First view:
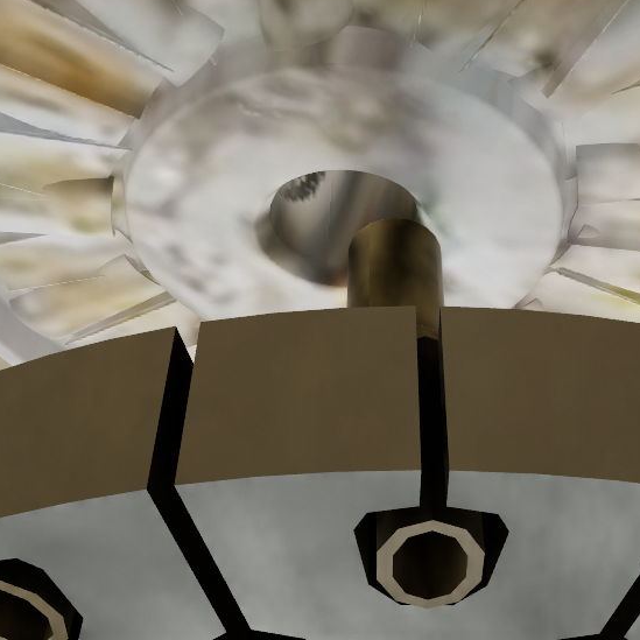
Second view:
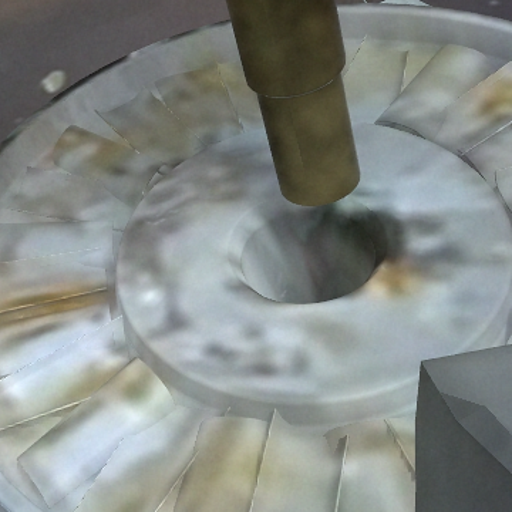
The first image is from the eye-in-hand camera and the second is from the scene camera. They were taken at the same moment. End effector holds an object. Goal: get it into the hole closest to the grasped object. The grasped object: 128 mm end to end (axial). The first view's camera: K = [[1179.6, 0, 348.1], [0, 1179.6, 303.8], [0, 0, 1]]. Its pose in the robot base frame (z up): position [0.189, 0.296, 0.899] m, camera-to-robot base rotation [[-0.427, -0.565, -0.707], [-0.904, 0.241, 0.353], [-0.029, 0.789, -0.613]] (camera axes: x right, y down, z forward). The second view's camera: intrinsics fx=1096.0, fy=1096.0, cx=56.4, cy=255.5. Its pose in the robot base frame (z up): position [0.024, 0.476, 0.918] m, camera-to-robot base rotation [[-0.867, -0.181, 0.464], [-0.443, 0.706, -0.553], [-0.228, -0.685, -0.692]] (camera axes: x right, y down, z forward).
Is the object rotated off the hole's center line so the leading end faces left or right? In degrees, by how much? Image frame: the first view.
1° left
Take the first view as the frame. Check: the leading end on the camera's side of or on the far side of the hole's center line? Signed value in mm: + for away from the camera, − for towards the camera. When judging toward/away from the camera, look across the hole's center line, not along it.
-3.2
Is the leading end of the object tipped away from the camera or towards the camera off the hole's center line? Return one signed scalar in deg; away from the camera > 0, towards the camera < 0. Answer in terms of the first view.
9
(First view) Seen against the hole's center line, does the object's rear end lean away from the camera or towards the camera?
towards
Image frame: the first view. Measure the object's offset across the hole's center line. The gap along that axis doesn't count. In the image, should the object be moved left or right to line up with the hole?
Left
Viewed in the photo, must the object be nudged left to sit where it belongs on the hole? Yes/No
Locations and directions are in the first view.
Yes
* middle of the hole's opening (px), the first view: (343, 232)
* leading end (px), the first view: (394, 253)
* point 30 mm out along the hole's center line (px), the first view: (335, 403)
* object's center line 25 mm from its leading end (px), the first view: (396, 381)
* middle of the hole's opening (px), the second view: (305, 244)
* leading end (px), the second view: (320, 182)
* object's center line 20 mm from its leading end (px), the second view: (297, 79)
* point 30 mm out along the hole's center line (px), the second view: (291, 102)
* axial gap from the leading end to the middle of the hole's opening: 6.5 mm
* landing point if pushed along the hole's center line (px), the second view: (322, 210)
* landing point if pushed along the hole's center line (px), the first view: (394, 218)
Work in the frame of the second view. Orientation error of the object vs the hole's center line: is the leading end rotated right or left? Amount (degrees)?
6° right
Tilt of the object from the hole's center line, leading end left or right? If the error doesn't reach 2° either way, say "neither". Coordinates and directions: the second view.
right
